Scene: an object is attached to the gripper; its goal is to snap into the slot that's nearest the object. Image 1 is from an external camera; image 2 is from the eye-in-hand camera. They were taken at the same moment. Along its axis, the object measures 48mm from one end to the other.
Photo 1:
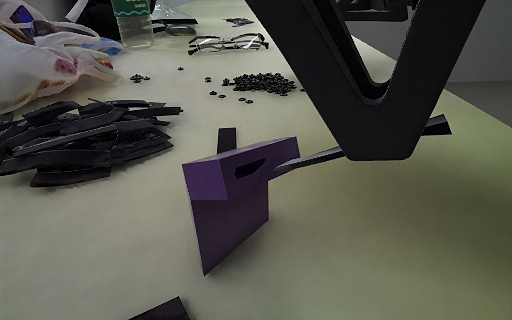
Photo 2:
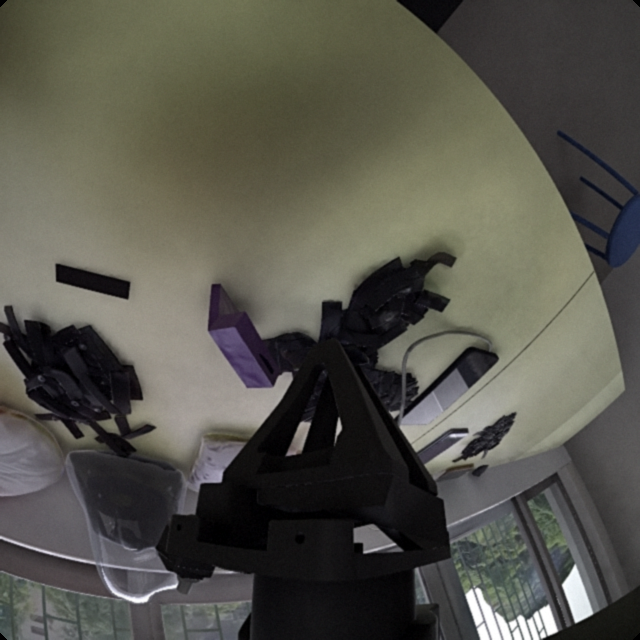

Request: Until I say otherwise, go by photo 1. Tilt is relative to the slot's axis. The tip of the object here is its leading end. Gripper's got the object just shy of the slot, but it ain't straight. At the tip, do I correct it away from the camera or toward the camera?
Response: Away

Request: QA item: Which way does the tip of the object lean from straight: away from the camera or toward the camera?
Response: The tip leans 5° toward the camera.

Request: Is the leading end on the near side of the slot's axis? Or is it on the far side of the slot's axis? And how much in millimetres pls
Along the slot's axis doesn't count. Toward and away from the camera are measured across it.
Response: Near side, 0.3 mm
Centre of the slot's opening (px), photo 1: (251, 168)
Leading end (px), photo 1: (281, 166)
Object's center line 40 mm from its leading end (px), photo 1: (413, 130)
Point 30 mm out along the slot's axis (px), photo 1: (327, 160)
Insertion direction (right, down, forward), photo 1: [-0.75, 0.09, 0.66]
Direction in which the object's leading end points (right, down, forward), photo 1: [-0.78, 0.24, 0.58]
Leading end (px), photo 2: (287, 361)
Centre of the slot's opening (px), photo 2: (266, 362)
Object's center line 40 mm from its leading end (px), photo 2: (349, 355)
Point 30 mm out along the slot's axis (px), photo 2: (313, 359)
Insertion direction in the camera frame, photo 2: [-0.91, 0.13, 0.39]
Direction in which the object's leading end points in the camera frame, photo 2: [-0.83, 0.14, 0.55]
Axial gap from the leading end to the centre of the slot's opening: 13.5 mm
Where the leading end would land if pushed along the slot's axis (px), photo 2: (267, 362)
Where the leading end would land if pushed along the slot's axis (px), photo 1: (251, 169)
